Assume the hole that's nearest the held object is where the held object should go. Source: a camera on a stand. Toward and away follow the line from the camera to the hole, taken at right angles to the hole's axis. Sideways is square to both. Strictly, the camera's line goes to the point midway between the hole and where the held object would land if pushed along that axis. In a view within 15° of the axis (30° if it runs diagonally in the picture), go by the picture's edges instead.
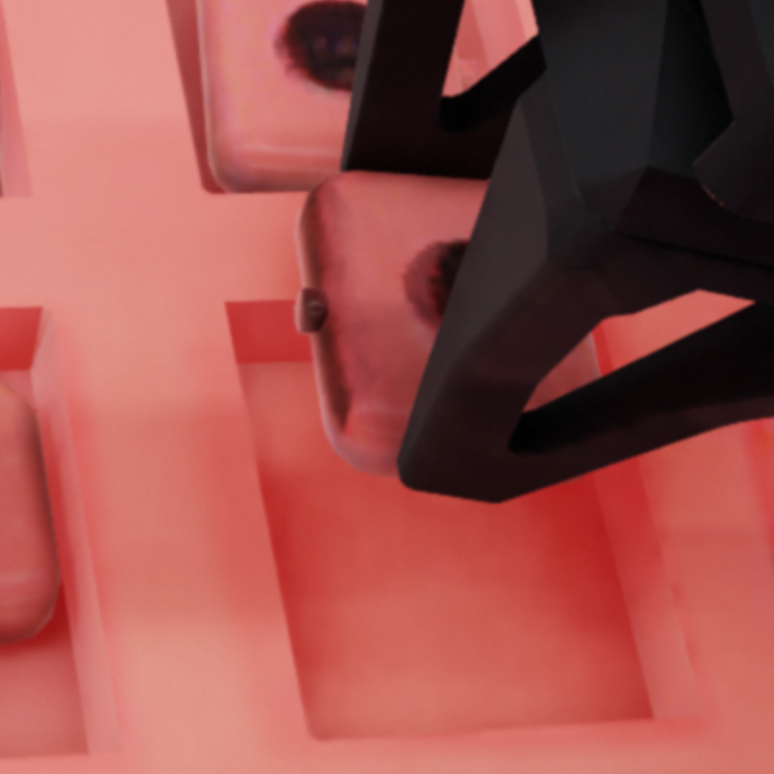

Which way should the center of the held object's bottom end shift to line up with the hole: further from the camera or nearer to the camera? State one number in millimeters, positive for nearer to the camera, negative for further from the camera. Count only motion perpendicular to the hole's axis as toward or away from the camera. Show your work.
Lower end at (440, 343), hole at (458, 504)
Gap along the axis ≈ 6.7 mm
Pushed straight in, it lands at (427, 374)
Its miss has a component of 106.9 px further from the camera
Scale that way ≈ 6.6 px/mm
Offset = 106.9 / 6.6 = 16.2 mm
Final answer: 16.2
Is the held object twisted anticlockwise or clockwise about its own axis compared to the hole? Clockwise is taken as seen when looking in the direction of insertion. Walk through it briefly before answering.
Across its lower end, its midline runs from (305, 335) to (572, 351)
Matched to the hole, that would run from (306, 340) to (571, 346)
So it's rolled about 3° clockwise
Final answer: Clockwise
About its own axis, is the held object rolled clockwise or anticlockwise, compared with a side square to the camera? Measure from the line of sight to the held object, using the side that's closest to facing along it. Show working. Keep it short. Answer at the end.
Across its lower end, its midline runs from (305, 335) to (572, 351)
Square to the camera, that would run from (316, 275) to (565, 412)
So it's rolled about 32° anticlockwise
Final answer: Anticlockwise
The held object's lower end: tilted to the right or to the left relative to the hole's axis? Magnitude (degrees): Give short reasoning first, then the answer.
Lower end at (440, 343)
10 mm back along its center line: (466, 296)
If it were straight, that would be at (460, 295)
The difference has a component of 6.2 px to the right
At about 8.41 px/mm, that's 6.2 / 8.41 = 0.7 mm
Its rear end leans asin(0.7 / 10) = 4° that way, so its lower end points to the left
Final answer: Left, 4°
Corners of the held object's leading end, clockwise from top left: (284, 198), (544, 217), (601, 494), (327, 480)
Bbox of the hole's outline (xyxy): [222, 291, 707, 742]
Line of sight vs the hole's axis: 36°
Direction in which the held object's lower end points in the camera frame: [-0.25, 0.57, 0.78]
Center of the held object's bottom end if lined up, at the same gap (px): (471, 473)
